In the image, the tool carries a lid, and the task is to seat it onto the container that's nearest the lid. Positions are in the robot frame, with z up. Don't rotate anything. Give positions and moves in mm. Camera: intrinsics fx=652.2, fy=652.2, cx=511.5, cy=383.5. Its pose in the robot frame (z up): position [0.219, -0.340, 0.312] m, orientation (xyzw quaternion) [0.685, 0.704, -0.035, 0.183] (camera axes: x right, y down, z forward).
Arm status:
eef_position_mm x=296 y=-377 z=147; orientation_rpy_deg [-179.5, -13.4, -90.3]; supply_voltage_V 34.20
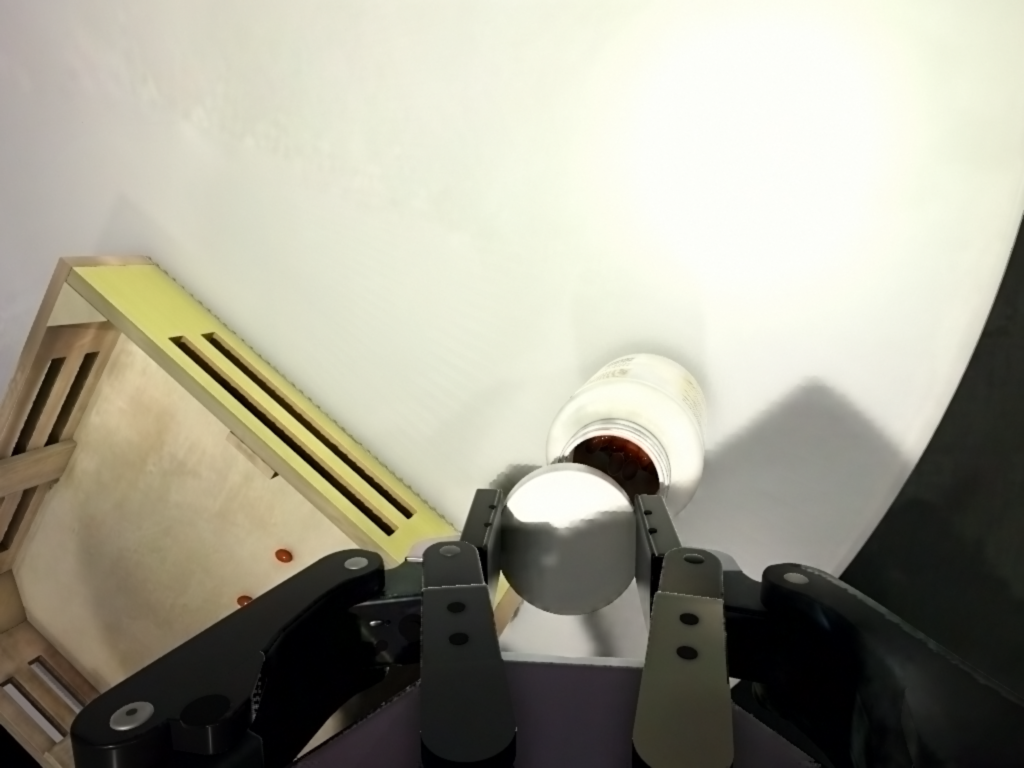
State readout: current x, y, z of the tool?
x=296 y=-377 z=147
